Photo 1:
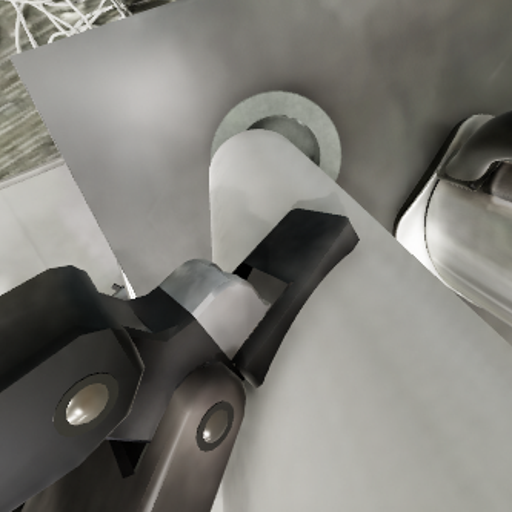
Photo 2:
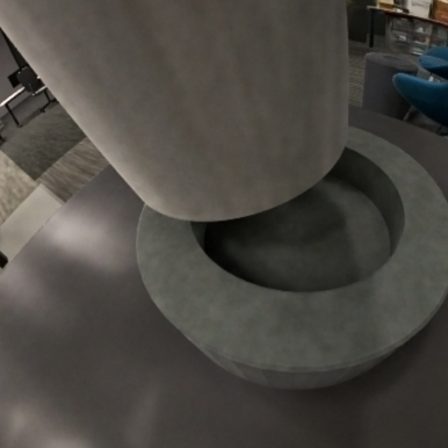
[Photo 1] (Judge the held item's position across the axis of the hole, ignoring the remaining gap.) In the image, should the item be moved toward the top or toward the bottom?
Top

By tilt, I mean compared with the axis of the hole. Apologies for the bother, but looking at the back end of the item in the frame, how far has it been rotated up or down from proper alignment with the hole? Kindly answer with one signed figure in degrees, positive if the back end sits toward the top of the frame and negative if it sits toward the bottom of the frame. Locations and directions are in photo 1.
-9°

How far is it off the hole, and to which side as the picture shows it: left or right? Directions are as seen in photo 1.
18 mm to the left

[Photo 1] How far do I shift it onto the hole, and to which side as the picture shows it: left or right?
18 mm to the right

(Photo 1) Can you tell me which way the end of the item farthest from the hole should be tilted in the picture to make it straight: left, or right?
Left
